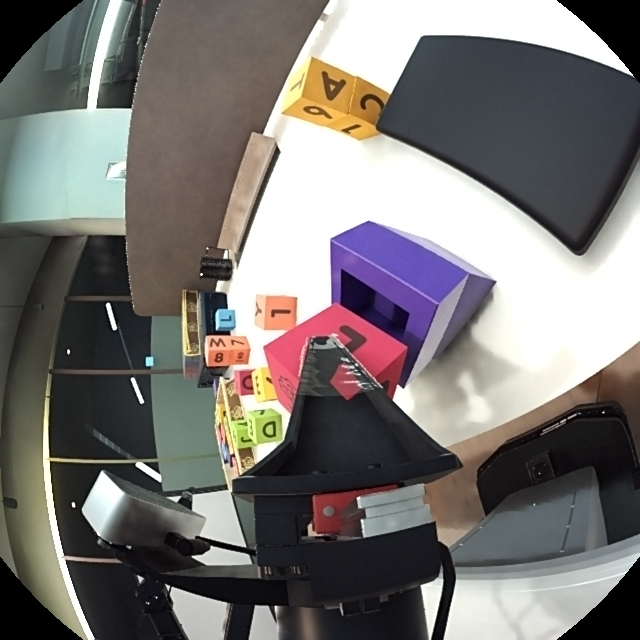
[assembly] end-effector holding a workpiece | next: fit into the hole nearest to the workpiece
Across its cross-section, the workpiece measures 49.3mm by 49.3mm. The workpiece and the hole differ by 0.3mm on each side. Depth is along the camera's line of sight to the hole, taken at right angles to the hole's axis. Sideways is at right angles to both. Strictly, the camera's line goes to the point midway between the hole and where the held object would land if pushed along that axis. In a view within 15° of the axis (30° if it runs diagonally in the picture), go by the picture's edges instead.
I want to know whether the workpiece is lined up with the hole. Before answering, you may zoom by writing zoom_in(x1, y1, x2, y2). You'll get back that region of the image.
zoom_in(300, 190, 530, 420)
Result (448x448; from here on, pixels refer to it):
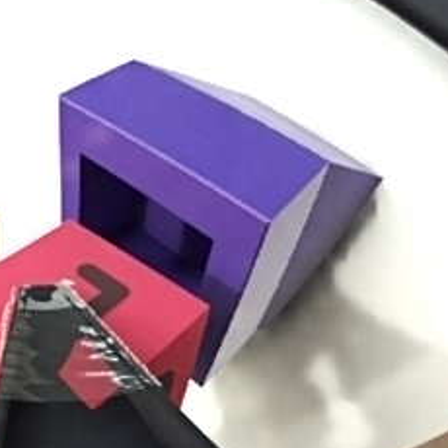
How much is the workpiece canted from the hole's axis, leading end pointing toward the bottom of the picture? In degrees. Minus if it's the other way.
1
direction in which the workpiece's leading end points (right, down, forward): [0.74, -0.46, 0.48]
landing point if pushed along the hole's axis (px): (165, 289)
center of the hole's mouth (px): (134, 252)
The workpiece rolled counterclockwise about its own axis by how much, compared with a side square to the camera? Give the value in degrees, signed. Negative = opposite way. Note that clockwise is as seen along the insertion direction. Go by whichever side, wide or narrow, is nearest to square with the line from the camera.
28
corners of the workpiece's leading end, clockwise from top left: (69, 217), (211, 305), (180, 414), (70, 330)
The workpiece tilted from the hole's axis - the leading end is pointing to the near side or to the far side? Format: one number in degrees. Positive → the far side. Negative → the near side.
5
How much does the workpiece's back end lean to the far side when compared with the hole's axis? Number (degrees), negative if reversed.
-5
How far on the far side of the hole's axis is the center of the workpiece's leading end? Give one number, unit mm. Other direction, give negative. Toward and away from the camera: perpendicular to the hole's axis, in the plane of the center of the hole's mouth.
-0.5
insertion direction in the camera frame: [0.75, -0.51, 0.42]
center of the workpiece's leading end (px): (128, 320)
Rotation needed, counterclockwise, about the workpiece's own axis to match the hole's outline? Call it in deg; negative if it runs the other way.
-6
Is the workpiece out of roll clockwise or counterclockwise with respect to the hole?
counterclockwise
